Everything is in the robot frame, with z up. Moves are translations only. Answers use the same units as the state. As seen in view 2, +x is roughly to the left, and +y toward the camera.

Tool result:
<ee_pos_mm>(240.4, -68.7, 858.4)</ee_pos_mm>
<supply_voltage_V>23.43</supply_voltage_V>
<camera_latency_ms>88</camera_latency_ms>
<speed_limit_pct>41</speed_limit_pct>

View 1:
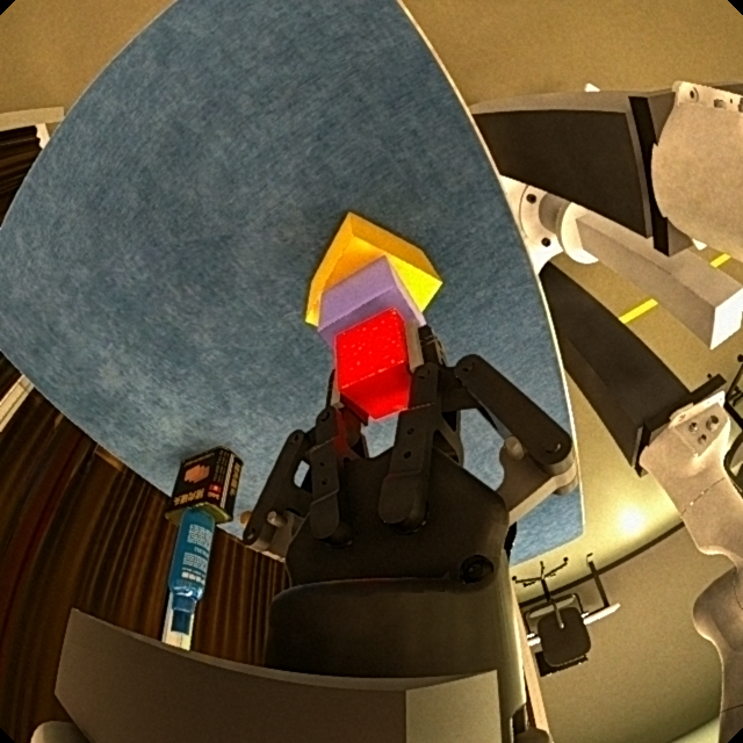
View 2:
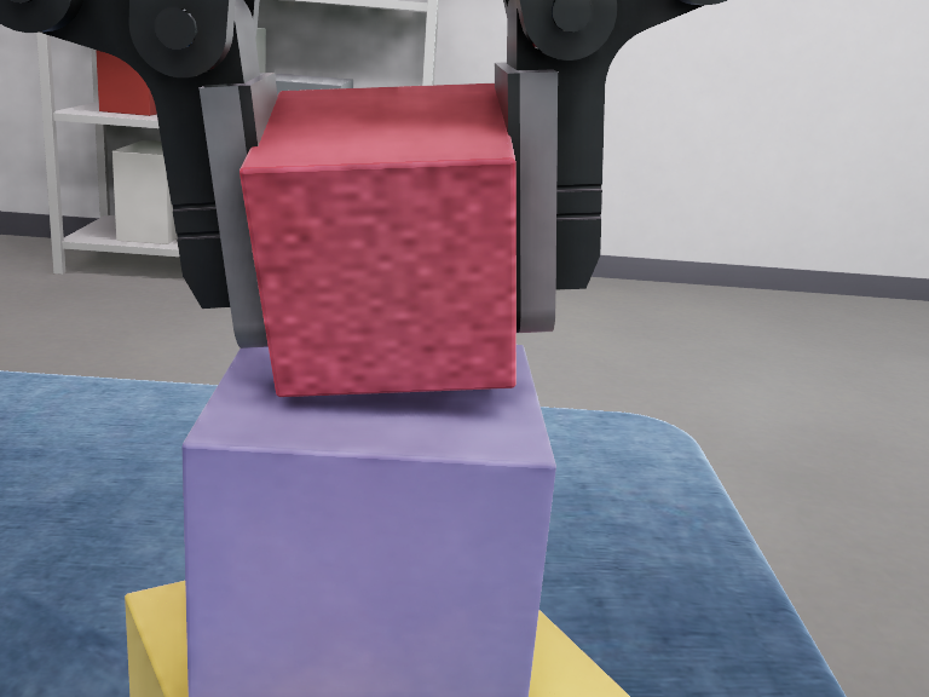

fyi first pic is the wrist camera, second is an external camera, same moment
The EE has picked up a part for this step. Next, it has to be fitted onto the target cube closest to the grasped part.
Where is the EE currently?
(240.4, -68.7, 858.4)
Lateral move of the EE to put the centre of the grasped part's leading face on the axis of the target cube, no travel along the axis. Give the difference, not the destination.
(2.4, 4.7, 0.0)
